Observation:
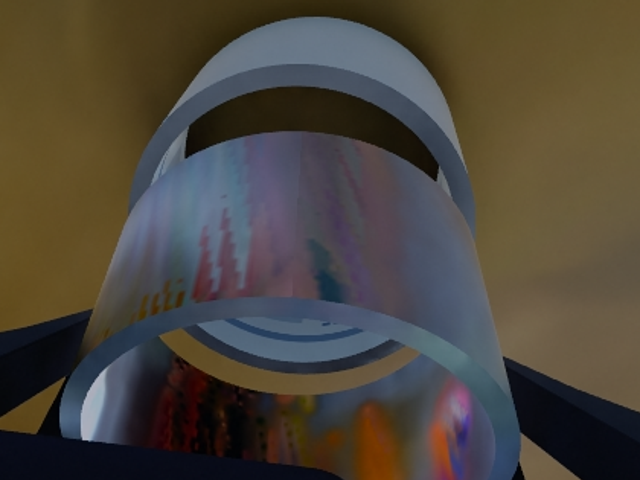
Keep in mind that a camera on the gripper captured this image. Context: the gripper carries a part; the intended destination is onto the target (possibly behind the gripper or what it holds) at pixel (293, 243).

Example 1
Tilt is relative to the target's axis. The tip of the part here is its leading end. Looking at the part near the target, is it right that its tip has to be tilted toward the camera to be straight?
No
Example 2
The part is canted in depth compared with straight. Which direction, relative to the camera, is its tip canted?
Toward the camera
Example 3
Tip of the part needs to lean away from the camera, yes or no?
Yes
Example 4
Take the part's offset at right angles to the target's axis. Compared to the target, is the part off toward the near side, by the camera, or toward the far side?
Toward the far side, 6 mm.
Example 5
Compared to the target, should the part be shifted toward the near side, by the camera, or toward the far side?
Toward the near side, 6 mm.
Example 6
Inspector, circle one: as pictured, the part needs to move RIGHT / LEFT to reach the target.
Left
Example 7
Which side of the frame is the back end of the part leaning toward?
Right
